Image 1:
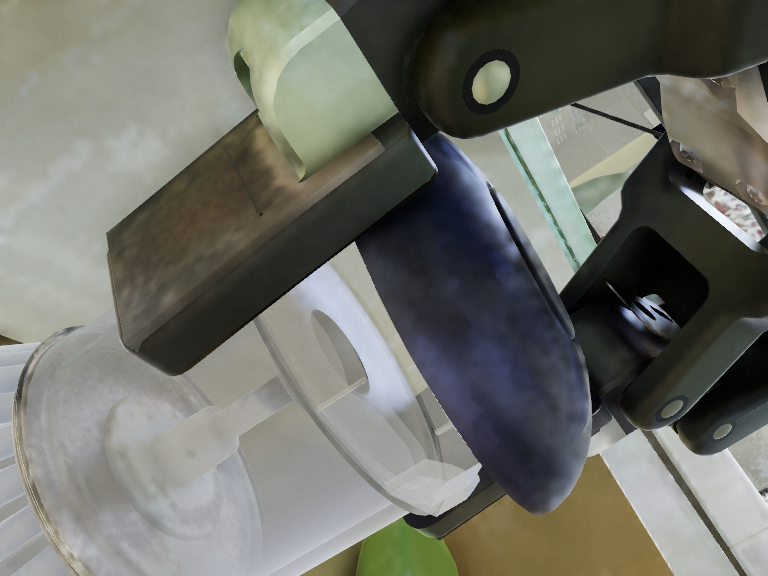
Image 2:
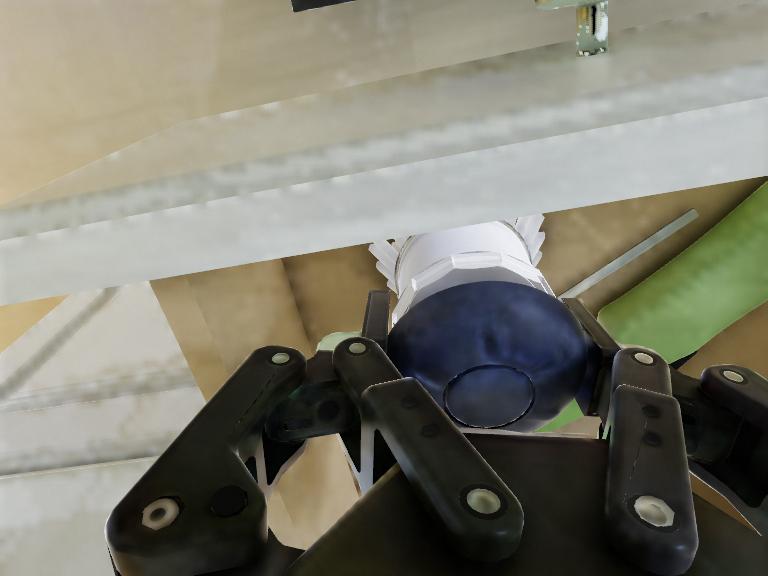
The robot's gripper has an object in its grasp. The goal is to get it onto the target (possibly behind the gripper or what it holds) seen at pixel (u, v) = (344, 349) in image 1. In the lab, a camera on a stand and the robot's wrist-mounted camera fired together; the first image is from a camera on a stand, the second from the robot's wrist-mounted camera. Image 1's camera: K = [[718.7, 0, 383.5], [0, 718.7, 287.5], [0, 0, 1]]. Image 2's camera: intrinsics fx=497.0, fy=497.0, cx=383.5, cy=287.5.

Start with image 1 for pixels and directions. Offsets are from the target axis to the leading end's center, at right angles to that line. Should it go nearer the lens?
No
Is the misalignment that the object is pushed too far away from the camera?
No
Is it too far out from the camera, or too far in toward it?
Too far in toward the camera, 2 mm.
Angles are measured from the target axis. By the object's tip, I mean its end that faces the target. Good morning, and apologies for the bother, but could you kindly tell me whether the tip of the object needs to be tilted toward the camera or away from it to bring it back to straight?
Toward
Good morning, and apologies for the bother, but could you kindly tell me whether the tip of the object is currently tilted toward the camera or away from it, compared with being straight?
Away
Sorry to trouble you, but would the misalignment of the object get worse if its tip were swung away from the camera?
Yes
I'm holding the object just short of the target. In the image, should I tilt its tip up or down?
Down
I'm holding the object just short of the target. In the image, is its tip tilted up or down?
Up
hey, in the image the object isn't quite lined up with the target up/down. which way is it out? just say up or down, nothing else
down
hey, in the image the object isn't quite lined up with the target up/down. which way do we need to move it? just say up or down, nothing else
up
